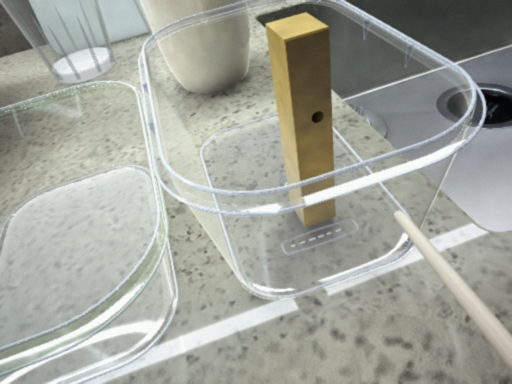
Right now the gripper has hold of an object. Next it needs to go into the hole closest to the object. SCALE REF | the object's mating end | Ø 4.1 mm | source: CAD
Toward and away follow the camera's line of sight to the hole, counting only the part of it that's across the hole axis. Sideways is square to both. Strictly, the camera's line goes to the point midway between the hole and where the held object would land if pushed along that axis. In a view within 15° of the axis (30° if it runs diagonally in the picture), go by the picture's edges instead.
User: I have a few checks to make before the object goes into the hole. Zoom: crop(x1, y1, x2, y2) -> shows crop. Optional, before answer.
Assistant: crop(270, 30, 500, 260)
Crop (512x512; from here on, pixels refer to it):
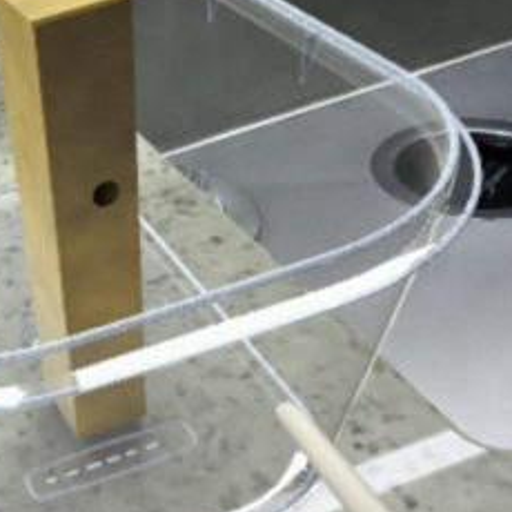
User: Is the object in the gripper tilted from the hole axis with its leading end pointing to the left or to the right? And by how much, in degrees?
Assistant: 3° right
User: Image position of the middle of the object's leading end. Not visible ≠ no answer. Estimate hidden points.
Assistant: [282, 405]
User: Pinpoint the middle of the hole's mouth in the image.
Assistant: [105, 193]
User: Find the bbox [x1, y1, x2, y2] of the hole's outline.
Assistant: [92, 180, 119, 206]
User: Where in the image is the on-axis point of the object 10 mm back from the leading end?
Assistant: [323, 456]
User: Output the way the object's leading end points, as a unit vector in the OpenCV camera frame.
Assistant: [-0.30, -0.64, 0.71]
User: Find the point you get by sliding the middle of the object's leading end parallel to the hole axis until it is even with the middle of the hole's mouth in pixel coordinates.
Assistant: [93, 198]
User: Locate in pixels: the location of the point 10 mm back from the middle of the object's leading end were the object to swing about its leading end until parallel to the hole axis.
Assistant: [325, 453]
